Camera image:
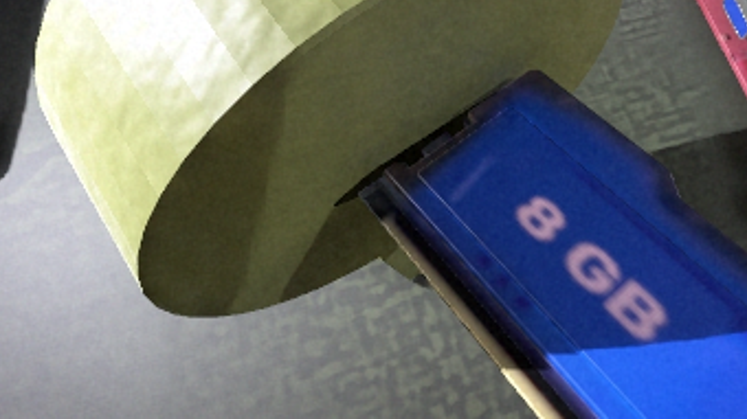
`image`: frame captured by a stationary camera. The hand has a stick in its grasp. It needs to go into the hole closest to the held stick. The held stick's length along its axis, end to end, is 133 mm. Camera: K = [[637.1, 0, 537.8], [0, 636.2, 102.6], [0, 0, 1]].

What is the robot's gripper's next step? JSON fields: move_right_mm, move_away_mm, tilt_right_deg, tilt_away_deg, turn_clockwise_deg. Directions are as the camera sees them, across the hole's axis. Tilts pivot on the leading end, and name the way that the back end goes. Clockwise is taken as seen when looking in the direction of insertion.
{"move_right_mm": -3.9, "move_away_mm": 4.9, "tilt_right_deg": -5, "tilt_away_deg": 17, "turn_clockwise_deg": 0}

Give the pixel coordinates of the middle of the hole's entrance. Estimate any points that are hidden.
(428, 144)

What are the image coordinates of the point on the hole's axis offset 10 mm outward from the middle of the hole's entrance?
(465, 192)

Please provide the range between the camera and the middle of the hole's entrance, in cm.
10.4 cm

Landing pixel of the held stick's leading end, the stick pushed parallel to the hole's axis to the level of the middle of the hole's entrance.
(441, 120)
